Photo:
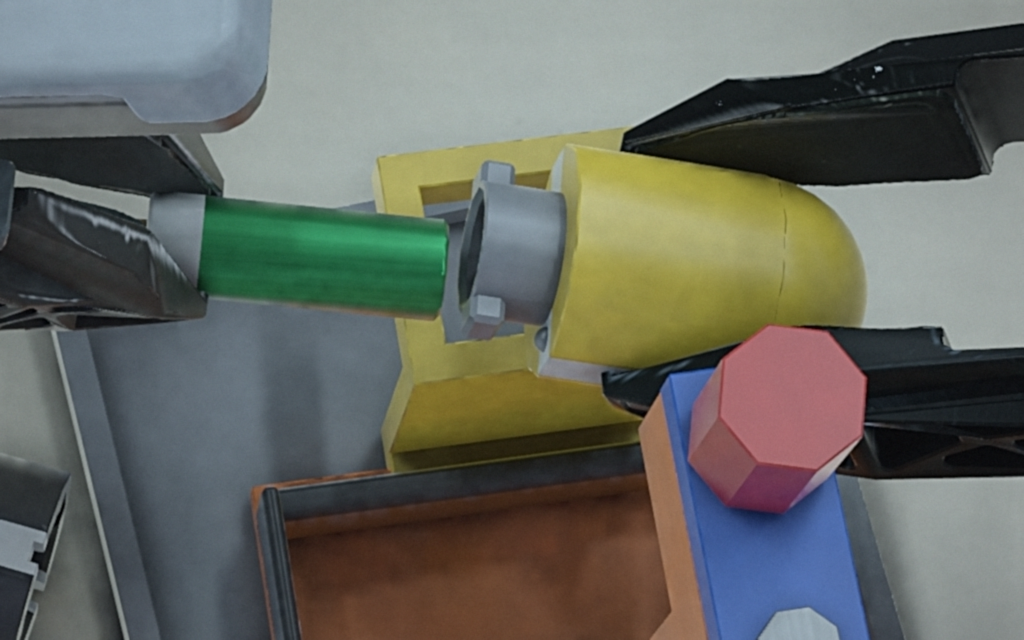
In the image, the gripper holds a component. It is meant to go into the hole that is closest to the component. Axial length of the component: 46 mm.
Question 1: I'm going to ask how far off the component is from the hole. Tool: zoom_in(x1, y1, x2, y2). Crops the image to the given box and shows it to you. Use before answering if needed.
zoom_in(150, 0, 650, 500)
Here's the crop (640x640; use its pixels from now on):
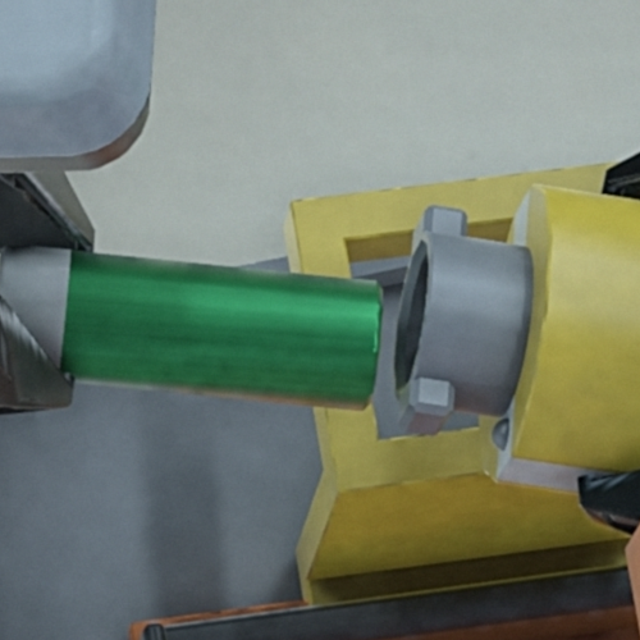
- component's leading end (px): x=376, y=346
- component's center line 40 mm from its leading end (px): x=29, y=312
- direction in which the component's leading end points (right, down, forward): [0.99, 0.10, 0.10]
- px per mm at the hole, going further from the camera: 1.4
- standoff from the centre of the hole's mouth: 3.0 mm
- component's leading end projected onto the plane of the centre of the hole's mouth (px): x=401, y=350

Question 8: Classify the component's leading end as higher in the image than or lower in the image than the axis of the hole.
lower

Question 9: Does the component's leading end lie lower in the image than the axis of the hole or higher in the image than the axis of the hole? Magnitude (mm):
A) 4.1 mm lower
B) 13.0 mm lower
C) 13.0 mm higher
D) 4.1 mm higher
A

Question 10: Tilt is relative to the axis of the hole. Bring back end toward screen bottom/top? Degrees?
Toward screen top, 3°

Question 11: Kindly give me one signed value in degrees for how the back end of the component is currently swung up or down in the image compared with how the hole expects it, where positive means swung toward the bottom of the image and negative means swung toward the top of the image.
+3°

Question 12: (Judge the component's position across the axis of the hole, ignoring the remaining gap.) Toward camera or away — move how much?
3.4 mm toward the camera.

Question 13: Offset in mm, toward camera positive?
-3.4 mm

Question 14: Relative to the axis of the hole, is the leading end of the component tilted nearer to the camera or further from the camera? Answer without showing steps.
nearer

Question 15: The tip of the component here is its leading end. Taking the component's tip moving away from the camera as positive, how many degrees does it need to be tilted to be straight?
4°
